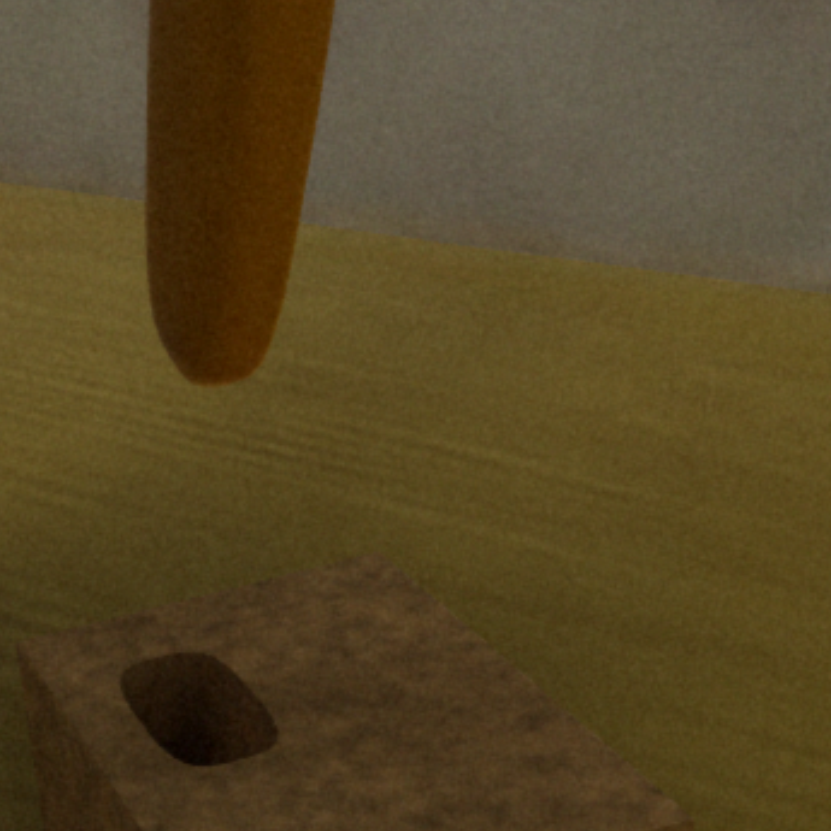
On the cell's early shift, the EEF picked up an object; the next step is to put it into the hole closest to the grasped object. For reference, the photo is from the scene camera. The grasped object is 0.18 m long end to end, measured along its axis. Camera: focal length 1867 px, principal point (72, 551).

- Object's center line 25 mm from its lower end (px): (229, 92)
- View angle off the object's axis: 67.6 deg
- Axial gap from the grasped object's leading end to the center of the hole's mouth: 35.2 mm
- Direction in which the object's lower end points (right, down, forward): [-0.05, 0.88, 0.47]
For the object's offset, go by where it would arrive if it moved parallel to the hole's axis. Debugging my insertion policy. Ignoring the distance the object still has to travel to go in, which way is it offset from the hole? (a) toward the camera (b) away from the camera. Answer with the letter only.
a
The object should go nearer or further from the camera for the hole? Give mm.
Further, 2.5 mm.
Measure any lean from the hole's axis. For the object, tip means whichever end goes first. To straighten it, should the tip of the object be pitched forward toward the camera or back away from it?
The tip should be pitched forward toward the camera.
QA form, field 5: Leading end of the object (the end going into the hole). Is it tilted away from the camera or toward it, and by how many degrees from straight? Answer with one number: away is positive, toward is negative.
2.9°
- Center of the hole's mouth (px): (196, 706)
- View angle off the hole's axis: 59.9 deg
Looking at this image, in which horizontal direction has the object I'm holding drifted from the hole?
To the right.
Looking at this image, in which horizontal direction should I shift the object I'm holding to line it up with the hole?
To the left.
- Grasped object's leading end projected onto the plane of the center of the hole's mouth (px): (235, 715)
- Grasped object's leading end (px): (203, 373)
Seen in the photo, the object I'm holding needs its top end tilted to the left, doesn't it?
Yes
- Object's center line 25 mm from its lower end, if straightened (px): (177, 90)
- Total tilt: 10.2 deg
